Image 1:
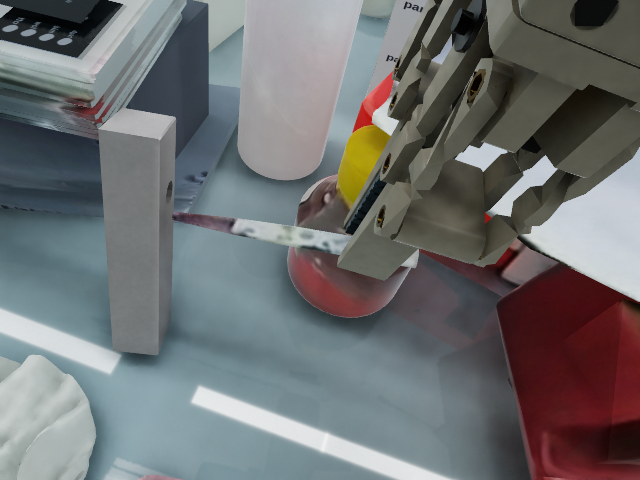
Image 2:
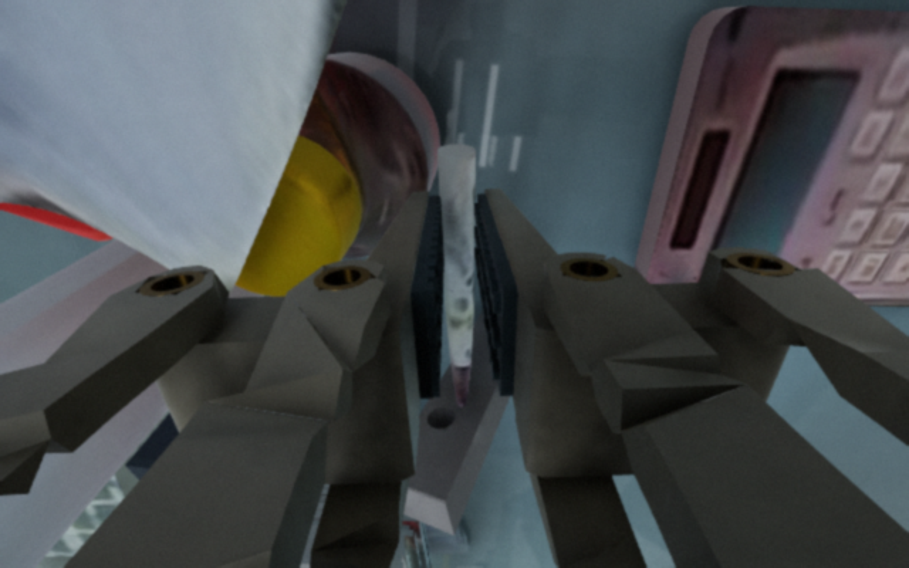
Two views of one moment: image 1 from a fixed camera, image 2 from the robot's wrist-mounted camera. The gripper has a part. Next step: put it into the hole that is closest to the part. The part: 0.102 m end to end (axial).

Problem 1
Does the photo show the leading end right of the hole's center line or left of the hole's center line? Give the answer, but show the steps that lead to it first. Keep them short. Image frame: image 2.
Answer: Leading end at [461, 403], hole at [441, 417]
Gap along the axis ≈ 3.5 mm
Pushed straight in, it lands at [462, 409]
Its miss has a component of 22.9 px right
Scale that way ≈ 2.51 px/mm
Offset = 22.9 / 2.51 = 9.1 mm
Answer: Right

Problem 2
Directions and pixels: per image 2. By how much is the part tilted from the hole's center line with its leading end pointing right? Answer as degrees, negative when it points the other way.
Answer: -5

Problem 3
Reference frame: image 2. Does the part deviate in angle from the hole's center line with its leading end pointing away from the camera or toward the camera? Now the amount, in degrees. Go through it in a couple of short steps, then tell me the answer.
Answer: Leading end at [461, 403]
50 mm back along its center line: [459, 311]
If it were straight, that would be at [441, 300]
The difference has a component of 12.6 px toward the camera
At about 1.77 px/mm, that's 12.6 / 1.77 = 7.1 mm
Its rear end leans asin(7.1 / 50) = 8° that way, so its leading end points away from the camera
Answer: Away, 8 deg

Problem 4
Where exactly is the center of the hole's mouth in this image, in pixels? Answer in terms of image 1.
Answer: [169, 193]

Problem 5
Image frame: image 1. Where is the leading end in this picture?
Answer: [173, 215]

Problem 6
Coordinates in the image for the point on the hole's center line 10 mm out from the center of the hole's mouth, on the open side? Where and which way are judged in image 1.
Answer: [193, 197]

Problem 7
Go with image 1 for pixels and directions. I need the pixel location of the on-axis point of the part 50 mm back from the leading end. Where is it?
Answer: [291, 236]

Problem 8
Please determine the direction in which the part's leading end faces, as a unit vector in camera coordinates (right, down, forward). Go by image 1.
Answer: [-0.98, -0.17, 0.04]

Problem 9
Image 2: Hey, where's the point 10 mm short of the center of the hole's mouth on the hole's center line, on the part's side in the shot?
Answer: [437, 400]

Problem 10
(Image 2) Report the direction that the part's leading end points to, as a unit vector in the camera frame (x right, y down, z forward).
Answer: [0.02, 0.78, 0.63]

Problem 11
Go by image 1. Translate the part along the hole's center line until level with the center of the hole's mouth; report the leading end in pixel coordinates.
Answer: [165, 214]
